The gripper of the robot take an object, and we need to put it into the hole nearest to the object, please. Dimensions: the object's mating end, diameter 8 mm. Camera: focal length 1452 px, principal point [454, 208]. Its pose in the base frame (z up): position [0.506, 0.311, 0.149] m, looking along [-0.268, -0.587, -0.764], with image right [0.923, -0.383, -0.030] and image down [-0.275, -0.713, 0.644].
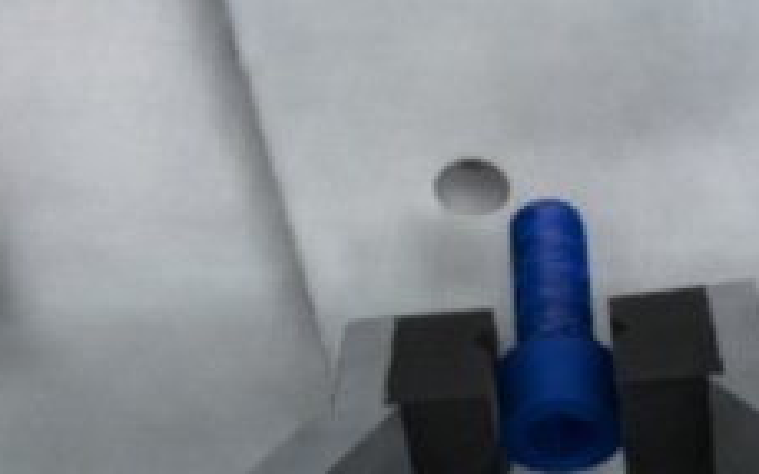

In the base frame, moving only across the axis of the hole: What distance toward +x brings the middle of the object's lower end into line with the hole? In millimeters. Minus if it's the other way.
-10.5
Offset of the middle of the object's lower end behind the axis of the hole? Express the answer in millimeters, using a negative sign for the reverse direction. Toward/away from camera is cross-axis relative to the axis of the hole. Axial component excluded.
-6.8
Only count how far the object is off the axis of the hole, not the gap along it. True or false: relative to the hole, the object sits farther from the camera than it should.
False
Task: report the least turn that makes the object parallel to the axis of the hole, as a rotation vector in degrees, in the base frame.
[-6, 0, 0]
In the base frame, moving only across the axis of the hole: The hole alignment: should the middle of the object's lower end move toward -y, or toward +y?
-y
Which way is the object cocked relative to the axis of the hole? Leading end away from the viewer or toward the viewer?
Toward
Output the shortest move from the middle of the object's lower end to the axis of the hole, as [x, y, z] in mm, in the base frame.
[-10.5, -3.2, 0.0]
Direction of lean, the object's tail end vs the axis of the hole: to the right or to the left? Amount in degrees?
2° right
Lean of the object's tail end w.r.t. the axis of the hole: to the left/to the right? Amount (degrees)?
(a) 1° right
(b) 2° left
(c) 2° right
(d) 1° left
c
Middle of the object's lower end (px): [547, 224]
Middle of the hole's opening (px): [471, 190]
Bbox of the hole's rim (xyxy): [434, 161, 508, 218]
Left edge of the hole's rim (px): [434, 190]
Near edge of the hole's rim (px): [471, 160]
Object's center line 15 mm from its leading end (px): [554, 331]
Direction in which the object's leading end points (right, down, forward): [-0.01, -0.71, 0.70]
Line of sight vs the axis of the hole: 39°
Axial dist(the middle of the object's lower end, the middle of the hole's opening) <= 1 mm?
No
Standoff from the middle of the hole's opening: 14.2 mm
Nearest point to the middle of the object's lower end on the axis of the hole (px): [469, 270]
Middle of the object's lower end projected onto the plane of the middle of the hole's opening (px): [544, 145]
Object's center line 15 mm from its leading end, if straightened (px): [549, 321]
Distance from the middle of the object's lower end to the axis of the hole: 11.0 mm
